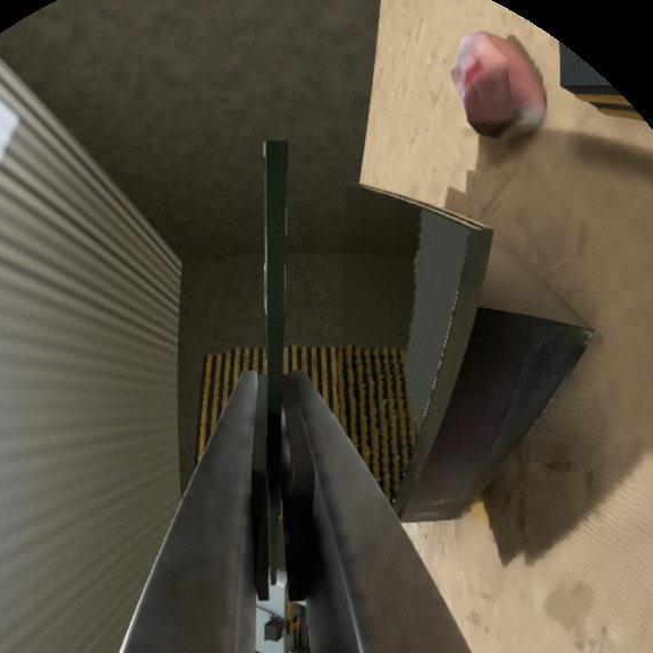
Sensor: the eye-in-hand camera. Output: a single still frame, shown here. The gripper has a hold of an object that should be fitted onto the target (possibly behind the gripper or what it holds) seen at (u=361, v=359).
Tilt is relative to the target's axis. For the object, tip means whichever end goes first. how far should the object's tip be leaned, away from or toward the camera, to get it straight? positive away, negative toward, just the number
-5°

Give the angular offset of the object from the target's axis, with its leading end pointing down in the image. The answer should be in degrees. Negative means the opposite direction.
1

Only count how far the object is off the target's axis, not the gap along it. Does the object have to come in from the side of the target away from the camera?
No

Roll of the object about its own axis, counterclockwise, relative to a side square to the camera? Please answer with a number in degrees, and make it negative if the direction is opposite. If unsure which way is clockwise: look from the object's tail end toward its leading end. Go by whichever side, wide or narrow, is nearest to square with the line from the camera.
-31

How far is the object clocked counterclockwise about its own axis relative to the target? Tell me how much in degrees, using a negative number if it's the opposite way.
-3
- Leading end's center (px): (272, 340)
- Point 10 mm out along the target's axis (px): (341, 358)

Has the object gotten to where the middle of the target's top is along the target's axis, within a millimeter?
No
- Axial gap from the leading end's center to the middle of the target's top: 42.2 mm
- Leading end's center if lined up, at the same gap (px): (275, 358)
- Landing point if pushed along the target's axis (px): (368, 340)
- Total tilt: 5°
